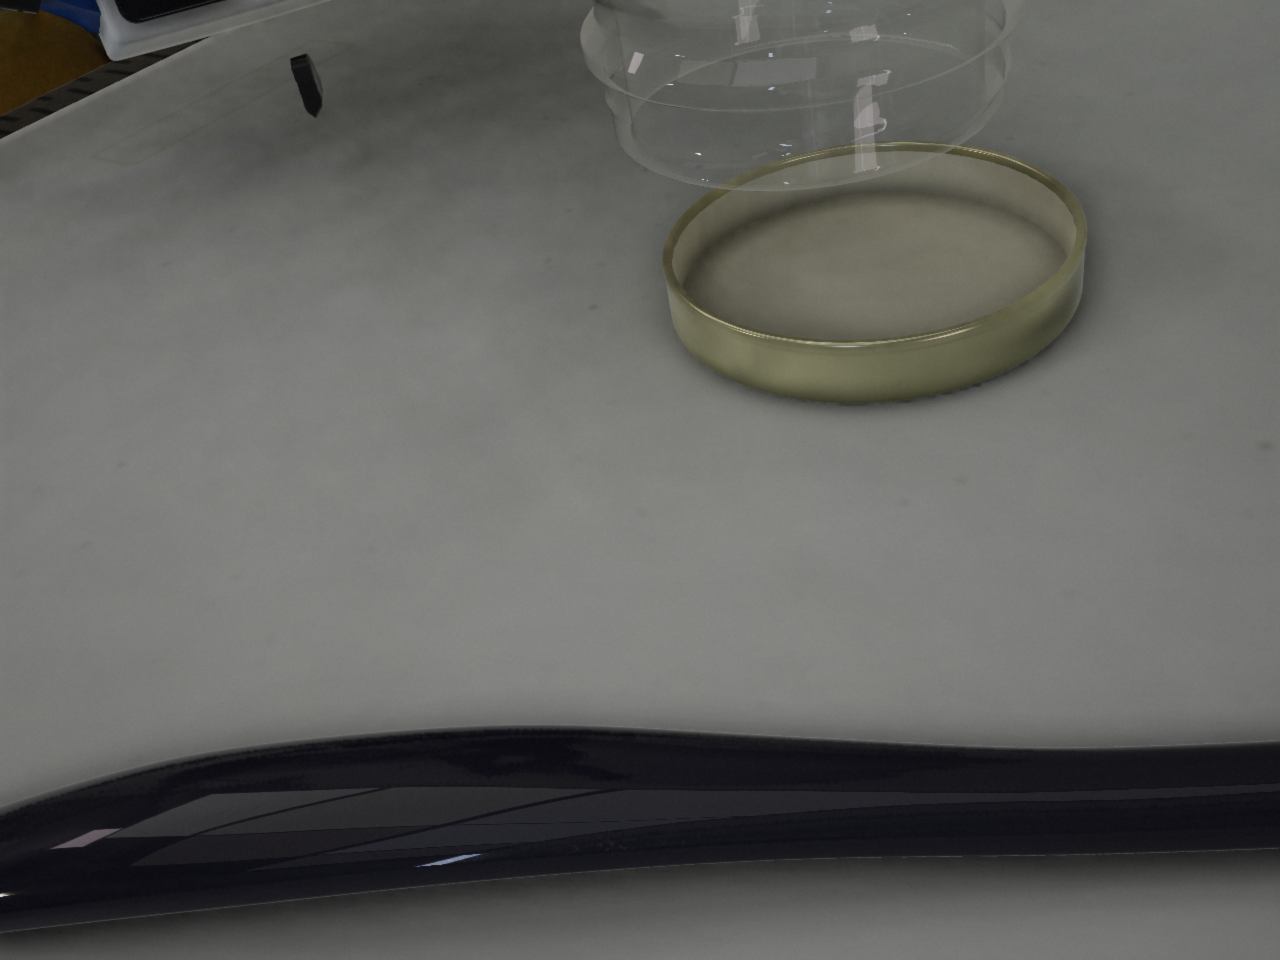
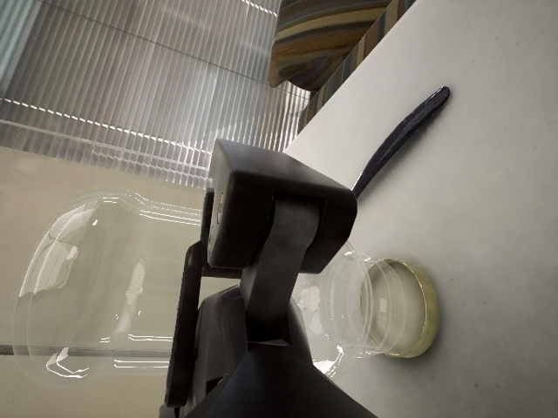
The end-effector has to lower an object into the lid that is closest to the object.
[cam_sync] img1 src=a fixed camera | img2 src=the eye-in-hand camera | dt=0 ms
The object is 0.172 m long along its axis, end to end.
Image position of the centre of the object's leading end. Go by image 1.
x=805, y=107

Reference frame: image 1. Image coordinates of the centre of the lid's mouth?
x=867, y=230

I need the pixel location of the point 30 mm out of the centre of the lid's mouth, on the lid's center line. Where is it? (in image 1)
x=858, y=44

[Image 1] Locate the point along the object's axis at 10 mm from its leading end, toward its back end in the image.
x=800, y=42

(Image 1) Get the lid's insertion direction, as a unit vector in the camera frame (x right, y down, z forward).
[0.15, 0.78, 0.61]

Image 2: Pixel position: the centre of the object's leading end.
x=372, y=302

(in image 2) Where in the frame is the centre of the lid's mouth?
x=387, y=304

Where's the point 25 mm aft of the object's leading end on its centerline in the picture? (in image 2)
x=339, y=299

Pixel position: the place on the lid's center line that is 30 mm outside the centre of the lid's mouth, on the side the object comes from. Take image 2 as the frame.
x=351, y=300

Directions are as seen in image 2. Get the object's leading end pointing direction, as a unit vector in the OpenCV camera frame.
[0.94, 0.19, 0.29]

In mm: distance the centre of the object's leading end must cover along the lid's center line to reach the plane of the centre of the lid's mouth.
20 mm

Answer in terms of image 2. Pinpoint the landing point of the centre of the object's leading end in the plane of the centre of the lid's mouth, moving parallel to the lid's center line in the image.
x=396, y=305

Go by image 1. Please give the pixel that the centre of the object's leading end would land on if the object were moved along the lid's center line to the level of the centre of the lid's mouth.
x=814, y=224

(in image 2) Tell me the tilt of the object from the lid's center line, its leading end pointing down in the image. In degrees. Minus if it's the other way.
-1

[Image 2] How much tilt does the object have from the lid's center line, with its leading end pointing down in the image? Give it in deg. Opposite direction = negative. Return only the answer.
-1

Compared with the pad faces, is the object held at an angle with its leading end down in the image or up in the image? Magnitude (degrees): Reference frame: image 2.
1° down

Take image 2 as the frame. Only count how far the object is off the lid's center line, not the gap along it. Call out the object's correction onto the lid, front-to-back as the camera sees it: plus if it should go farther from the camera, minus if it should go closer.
+9 mm

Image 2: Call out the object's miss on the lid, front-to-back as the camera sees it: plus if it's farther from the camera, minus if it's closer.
-9 mm
